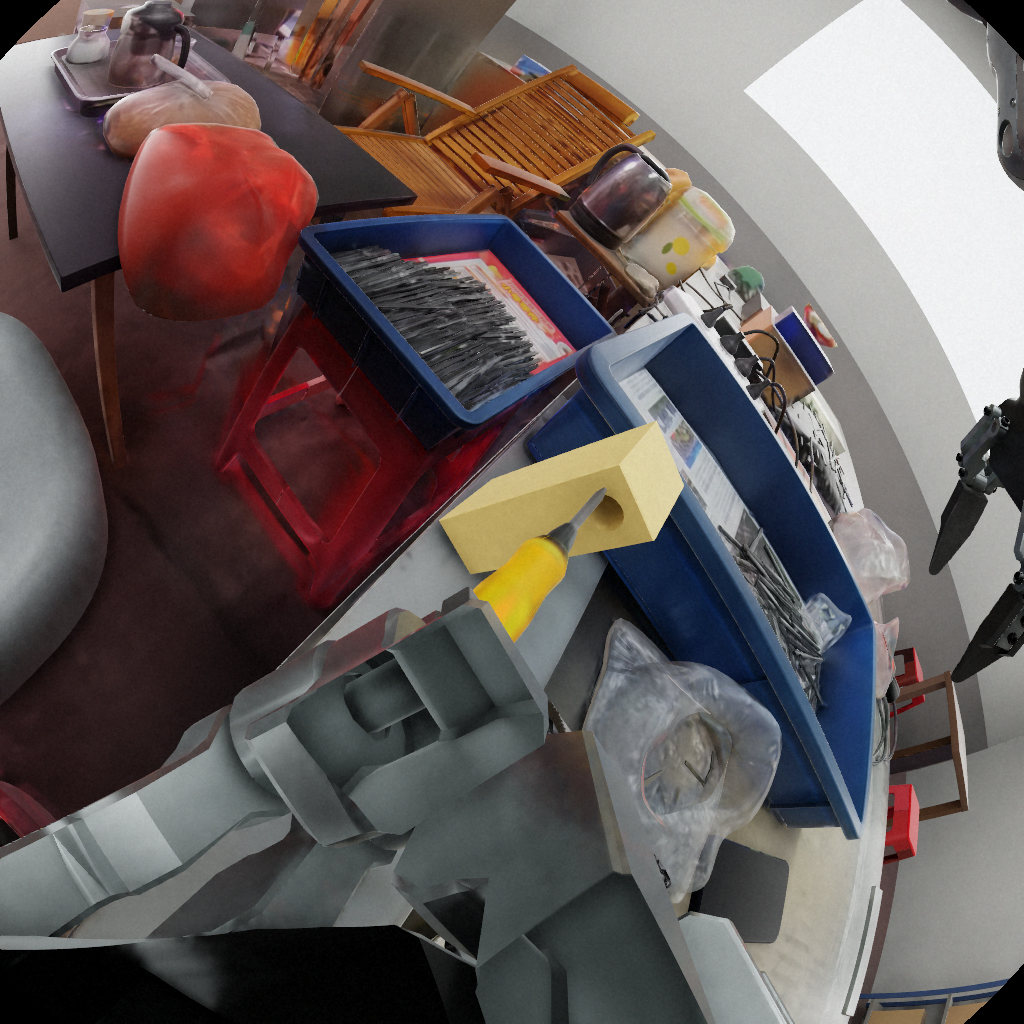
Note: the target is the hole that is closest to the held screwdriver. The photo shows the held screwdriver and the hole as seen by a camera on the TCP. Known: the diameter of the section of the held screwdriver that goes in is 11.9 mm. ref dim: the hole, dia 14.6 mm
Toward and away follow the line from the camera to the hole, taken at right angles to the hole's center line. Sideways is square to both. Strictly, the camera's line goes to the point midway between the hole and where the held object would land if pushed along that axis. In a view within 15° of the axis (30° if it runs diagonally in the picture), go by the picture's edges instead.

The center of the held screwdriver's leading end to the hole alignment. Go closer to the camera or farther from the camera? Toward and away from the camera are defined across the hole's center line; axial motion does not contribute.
Farther
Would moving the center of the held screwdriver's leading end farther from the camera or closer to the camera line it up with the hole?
Farther
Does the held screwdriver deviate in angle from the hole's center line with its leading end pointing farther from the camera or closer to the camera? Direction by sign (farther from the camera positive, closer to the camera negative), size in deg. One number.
-1
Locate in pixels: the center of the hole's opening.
(604, 512)
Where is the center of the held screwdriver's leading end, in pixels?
(604, 489)
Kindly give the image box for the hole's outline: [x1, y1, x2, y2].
[585, 494, 623, 531]
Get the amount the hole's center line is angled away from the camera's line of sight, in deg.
37°
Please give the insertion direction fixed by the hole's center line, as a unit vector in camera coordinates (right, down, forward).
[0.52, -0.48, 0.71]
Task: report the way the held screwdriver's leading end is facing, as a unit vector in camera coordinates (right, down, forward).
[0.53, -0.48, 0.70]
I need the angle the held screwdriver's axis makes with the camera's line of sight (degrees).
36°
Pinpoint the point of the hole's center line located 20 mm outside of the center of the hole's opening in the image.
(580, 543)
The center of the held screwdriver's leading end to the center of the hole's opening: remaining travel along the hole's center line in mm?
3.4 mm
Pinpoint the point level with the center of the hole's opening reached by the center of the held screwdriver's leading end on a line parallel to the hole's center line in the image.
(608, 484)
